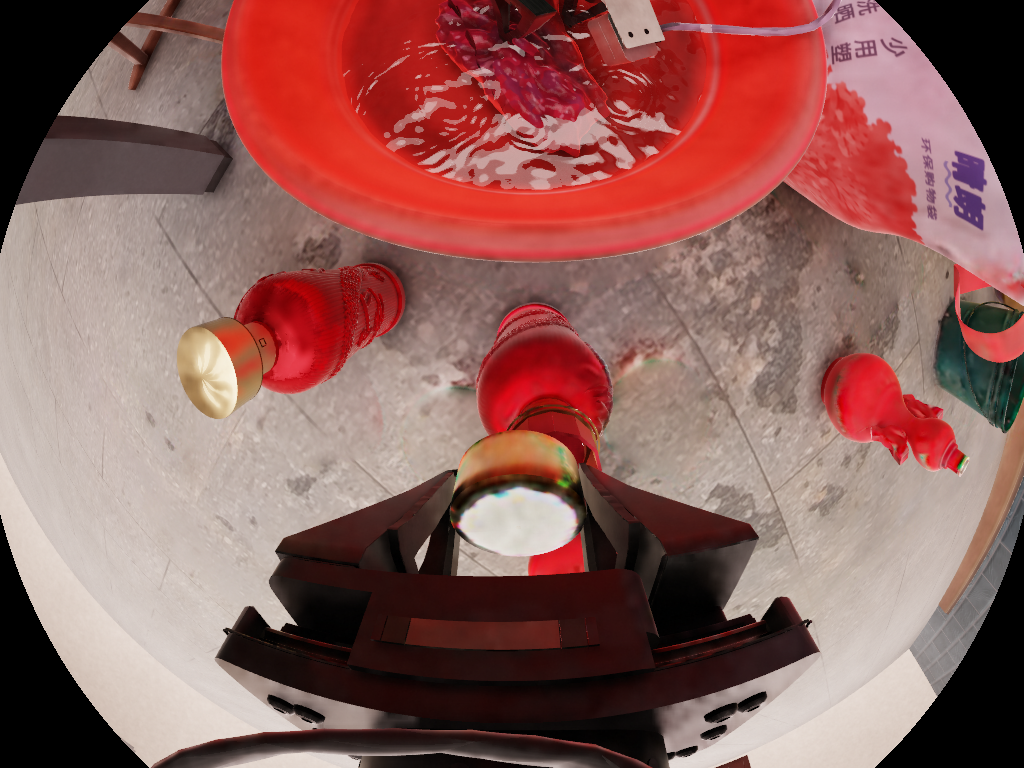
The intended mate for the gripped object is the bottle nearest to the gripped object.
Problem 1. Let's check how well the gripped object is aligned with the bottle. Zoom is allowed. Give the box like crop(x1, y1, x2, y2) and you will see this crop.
crop(410, 350, 660, 600)
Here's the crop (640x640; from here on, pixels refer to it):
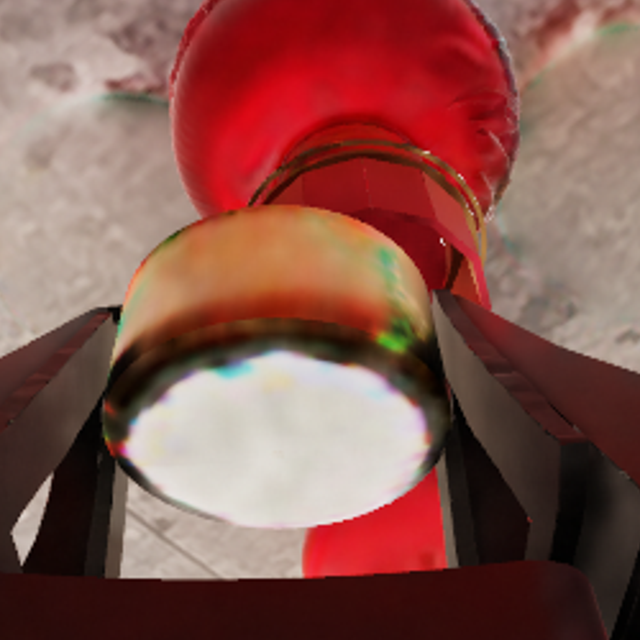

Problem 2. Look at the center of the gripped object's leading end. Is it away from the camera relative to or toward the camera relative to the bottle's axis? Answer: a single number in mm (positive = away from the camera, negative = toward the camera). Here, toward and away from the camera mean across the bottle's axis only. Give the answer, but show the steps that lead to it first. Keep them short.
Leading end at [277, 321], bottle at [369, 315]
Gap along the axis ≈ 10.7 mm
Pushed straight on, it lands at [277, 282]
Its miss has a component of 39.8 px toward the camera
Scale that way ≈ 5.11 px/mm
Offset = 39.8 / 5.11 = 7.8 mm
So: -7.8

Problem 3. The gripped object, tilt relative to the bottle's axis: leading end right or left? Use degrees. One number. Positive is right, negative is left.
0

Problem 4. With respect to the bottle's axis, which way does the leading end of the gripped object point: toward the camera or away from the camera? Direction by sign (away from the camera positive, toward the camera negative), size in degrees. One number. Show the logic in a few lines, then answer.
If it were straight, the gripped object would be seen about 36° from end-on
It's seen about 46° from end-on
Its rear end leans 46 - 36 = 10° away from the camera, so its leading end points toward the camera
So: -10

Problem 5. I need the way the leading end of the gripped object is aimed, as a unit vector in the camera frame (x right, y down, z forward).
[0.00, -0.52, 0.85]

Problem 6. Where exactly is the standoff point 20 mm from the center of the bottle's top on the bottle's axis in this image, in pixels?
[379, 394]

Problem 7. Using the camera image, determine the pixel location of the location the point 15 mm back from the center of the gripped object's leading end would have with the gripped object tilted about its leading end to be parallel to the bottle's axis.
[276, 385]
